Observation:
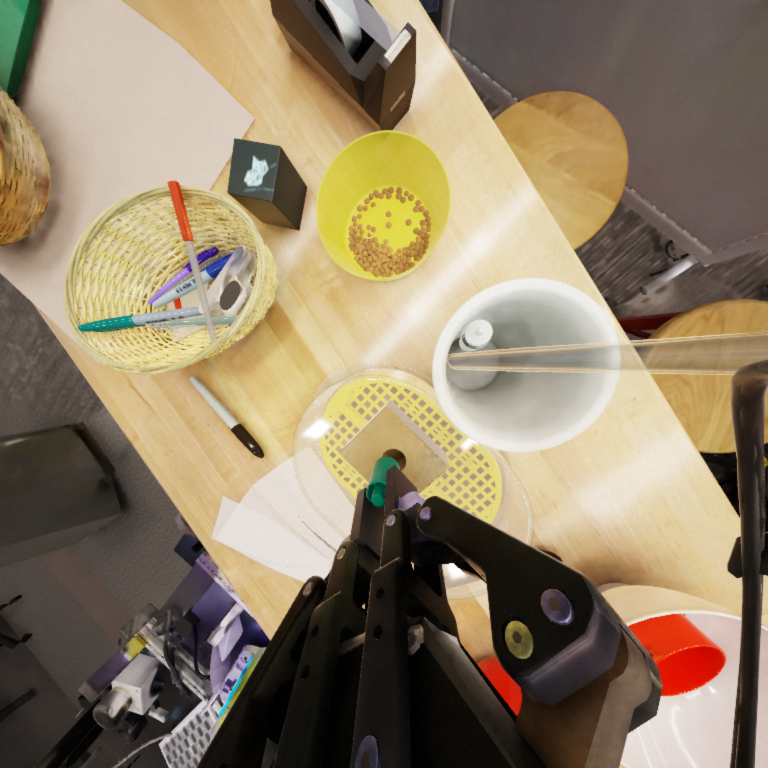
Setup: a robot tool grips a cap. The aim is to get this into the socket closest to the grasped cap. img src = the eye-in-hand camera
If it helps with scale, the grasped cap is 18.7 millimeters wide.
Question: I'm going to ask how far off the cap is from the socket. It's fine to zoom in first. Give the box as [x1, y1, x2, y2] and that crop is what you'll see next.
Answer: [340, 430, 440, 530]
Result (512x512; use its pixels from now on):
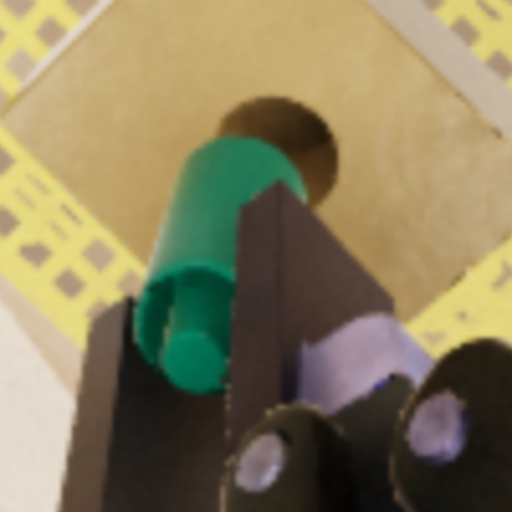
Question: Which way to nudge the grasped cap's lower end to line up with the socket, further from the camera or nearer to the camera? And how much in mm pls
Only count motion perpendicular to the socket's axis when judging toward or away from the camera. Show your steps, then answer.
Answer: Leading end at (239, 199), socket at (274, 158)
Gap along the axis ≈ 15.6 mm
Pushed straight in, it lands at (253, 149)
Its miss has a component of 2.5 px nearer to the camera
Scale that way ≈ 6.16 px/mm
Offset = 2.5 / 6.16 = 0.4 mm
Answer: Further, 0.4 mm
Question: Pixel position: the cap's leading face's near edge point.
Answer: (255, 138)
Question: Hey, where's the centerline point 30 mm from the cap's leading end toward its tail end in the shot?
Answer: (203, 330)
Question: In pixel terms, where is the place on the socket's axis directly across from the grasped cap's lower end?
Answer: (262, 209)
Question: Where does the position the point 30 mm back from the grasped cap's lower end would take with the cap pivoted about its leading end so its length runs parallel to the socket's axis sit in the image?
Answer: (205, 328)
